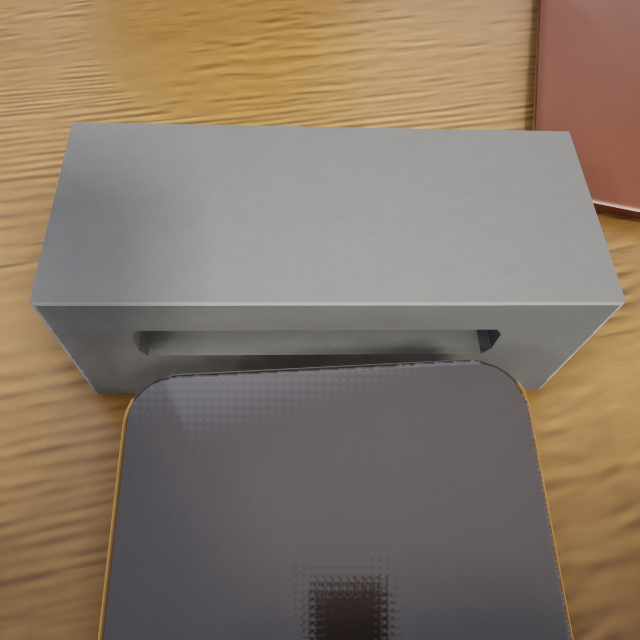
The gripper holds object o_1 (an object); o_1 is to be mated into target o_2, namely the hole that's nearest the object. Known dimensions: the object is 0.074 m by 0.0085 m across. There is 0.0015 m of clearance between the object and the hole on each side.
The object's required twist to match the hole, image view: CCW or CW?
CW
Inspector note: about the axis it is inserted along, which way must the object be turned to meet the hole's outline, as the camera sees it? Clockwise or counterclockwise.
clockwise
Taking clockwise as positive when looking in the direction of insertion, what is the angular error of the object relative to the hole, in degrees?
-7°
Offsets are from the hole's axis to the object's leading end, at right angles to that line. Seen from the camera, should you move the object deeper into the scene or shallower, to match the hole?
Deeper
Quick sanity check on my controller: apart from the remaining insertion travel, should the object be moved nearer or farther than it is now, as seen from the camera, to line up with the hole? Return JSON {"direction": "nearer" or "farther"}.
{"direction": "farther"}
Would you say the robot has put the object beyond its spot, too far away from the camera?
No
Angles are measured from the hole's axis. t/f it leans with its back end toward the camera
false
